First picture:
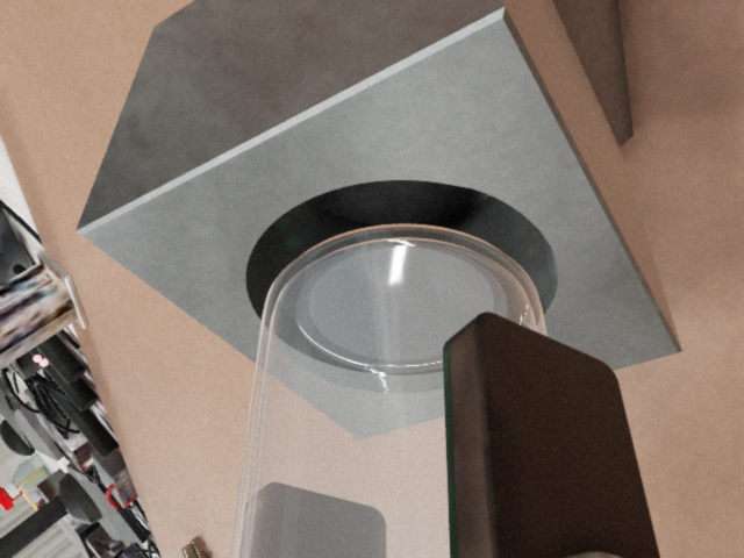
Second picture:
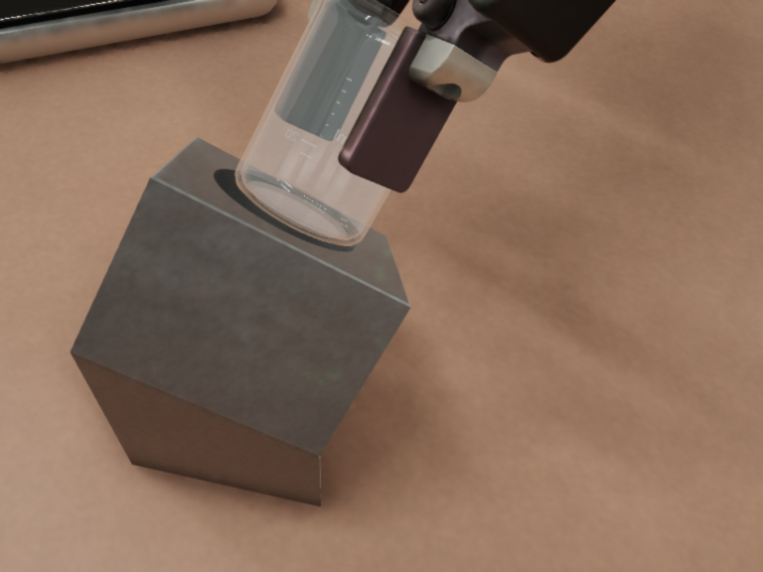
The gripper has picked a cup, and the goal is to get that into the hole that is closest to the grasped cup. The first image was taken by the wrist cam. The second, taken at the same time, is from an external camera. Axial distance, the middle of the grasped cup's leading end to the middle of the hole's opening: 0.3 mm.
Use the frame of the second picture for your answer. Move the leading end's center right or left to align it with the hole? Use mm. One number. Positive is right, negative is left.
-2.9
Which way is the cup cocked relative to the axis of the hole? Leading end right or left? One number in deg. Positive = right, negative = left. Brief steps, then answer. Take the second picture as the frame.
Leading end at (295, 213)
50 mm back along its center line: (375, 65)
If it were straight, that would be at (375, 64)
The difference has a component of 0.7 px right
At about 3.52 px/mm, that's 0.7 / 3.52 = 0.2 mm
Its back end leans asin(0.2 / 50) = 0° that way
Final answer: 0
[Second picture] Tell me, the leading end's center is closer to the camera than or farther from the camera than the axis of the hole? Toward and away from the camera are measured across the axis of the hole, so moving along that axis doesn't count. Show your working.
The second picture: leading end at (295, 213), hole at (287, 209)
The first picture: leading end at (400, 306), hole at (400, 293)
Let g be the gap along the axis, d the offset away from the second picture's camera, and s the offset to the right in the second picture
s ≈ 2.9 mm
In the second picture it looks -0.1 mm out along the axis: 0.97 g + 0.24 d = -0.1
In the first picture it looks -0.1 mm across the axis (right is positive): 0.91 d + 0.42 s = -0.1
Solving: g = 0.3 mm, d = -1.4 mm
Final answer: Closer
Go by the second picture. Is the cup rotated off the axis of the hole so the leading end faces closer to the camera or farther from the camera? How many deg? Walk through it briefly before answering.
If it were straight, the cup would be seen about 76° from end-on
It's seen about 77° from end-on
Its back end leans 77 - 76 = 1° farther from the camera, so its leading end points closer to the camera
Final answer: Closer, 1°
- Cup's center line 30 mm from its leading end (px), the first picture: (405, 484)
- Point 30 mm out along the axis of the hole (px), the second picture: (333, 122)
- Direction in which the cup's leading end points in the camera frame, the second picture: [-0.50, 0.83, 0.25]
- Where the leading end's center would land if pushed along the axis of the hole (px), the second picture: (294, 214)
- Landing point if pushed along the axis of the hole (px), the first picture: (400, 305)
